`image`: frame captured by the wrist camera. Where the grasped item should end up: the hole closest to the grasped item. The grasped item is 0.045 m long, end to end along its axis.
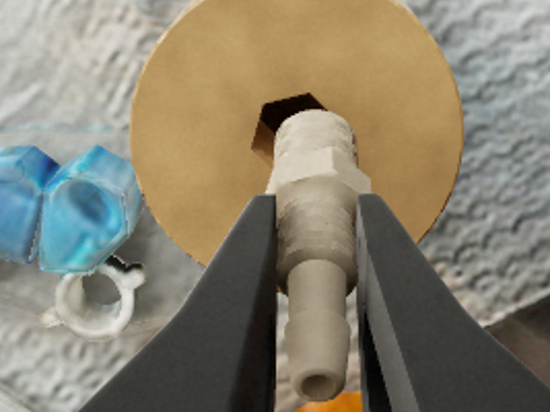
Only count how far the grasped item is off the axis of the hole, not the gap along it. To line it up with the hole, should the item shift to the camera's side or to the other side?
the other side

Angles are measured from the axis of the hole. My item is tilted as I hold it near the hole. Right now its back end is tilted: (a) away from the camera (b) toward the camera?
a

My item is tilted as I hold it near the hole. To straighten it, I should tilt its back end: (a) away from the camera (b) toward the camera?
b

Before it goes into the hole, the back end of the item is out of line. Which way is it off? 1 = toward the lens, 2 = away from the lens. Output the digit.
2

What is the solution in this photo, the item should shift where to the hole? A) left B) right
A

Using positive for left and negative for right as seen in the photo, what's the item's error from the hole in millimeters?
-3.3 mm
